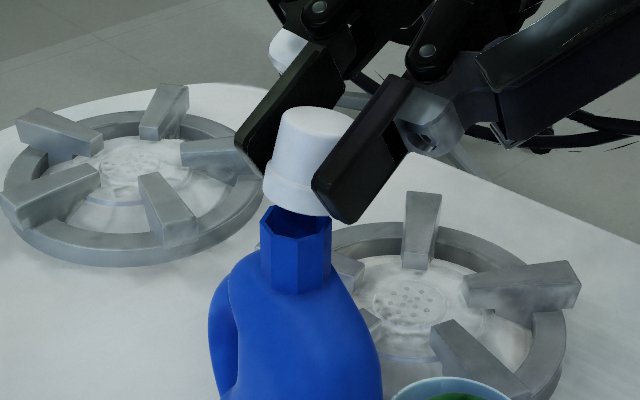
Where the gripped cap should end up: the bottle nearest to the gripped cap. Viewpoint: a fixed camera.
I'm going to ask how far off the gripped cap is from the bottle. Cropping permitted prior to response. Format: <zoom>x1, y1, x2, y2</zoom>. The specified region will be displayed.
<zoom>210, 90, 420, 300</zoom>
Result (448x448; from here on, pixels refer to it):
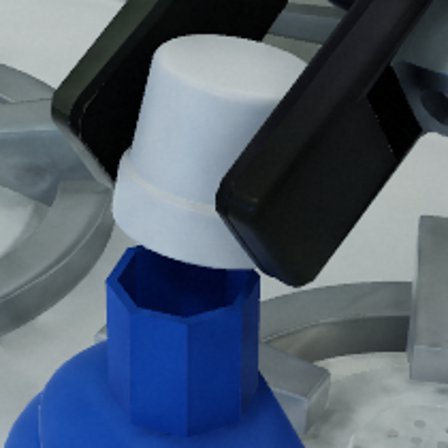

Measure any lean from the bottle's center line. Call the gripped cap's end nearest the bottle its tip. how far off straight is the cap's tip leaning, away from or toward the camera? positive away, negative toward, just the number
-9°

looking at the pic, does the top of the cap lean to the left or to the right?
right

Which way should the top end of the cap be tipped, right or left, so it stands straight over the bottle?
It should be tipped left.

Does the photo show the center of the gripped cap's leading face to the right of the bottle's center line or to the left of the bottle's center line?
right

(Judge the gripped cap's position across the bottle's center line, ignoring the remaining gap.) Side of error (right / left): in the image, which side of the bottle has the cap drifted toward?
Right

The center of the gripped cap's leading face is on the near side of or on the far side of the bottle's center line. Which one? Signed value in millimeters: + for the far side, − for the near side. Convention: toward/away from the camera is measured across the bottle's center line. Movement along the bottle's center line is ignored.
4

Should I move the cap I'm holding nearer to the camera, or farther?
I should move it nearer.

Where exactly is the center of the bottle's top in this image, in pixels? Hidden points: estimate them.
[183, 278]

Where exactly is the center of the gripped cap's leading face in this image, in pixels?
[207, 225]

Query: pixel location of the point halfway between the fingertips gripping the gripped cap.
[173, 204]

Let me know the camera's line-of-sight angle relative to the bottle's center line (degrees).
54

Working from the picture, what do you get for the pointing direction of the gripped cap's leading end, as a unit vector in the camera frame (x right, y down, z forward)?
[-0.18, 0.89, 0.42]

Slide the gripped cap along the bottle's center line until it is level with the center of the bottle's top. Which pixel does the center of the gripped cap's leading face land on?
[207, 262]

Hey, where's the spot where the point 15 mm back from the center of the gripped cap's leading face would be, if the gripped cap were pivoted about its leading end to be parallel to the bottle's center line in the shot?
[208, 127]

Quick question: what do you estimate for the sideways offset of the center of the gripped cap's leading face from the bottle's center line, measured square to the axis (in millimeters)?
5
